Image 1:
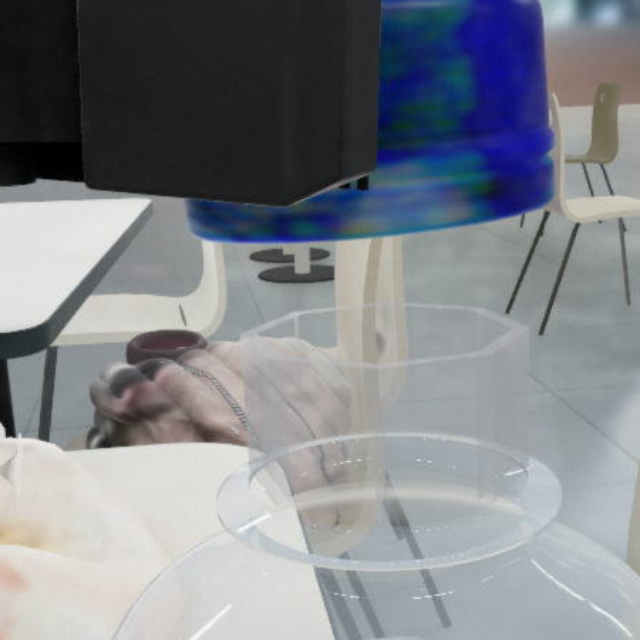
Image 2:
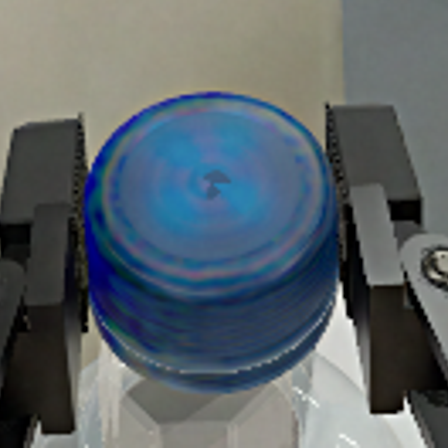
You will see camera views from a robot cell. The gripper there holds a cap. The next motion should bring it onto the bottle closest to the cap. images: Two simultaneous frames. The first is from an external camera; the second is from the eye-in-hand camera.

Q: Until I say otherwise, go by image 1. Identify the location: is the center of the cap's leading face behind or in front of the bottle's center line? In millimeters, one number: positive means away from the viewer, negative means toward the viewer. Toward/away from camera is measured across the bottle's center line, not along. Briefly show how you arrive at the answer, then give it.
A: Image 1: lower end at (370, 214), bottle at (384, 331)
Image 2: lower end at (213, 278), bottle at (195, 343)
Let g be the gap along the axis, d the offset away from image 1's camera, and s the offset to the right in image 1
s ≈ -0.9 mm
In image 1 it looks 10.1 mm out along the axis: 0.97 g + 0.23 d = 10.1
In image 2 it looks 2.8 mm across the axis (right is positive): -0.93 d - 0.36 s = 2.8
Solving: g = 11.0 mm, d = -2.7 mm
So: -2.7
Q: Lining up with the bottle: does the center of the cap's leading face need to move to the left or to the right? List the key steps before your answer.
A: Lower end at (370, 214), bottle at (384, 331)
Gap along the axis ≈ 11.0 mm
Pushed straight on, it lands at (374, 338)
Its miss has a component of 9.6 px to the left
Scale that way ≈ 11.12 px/mm
Offset = 9.6 / 11.12 = 0.9 mm
So: right
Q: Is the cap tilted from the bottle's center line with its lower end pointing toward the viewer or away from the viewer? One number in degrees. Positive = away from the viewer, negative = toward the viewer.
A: 0
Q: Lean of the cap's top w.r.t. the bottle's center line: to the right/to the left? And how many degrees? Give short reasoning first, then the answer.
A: Lower end at (370, 214)
10 mm back along its center line: (359, 94)
If it were straight, that would be at (366, 94)
The difference has a component of 6.9 px to the left
At about 11.94 px/mm, that's 6.9 / 11.94 = 0.6 mm
Its top leans asin(0.6 / 10) = 3° that way, so its lower end points to the right
So: left, 3°
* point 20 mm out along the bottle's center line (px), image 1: (377, 105)
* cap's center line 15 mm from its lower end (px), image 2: (210, 194)
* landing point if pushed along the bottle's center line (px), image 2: (216, 340)
